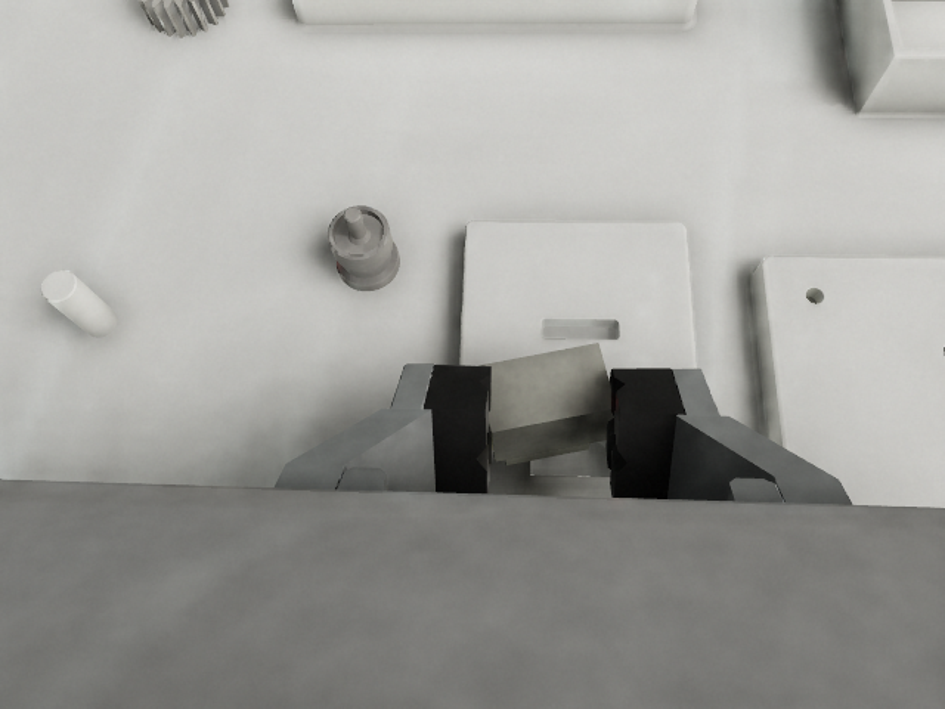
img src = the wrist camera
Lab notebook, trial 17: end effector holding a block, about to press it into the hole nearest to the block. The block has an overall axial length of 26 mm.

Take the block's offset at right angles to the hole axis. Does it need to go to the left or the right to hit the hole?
right
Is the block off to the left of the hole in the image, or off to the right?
It's off to the left.
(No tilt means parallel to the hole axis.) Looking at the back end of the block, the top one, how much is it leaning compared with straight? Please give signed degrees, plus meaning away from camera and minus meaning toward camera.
+3°
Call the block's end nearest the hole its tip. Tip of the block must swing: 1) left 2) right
1
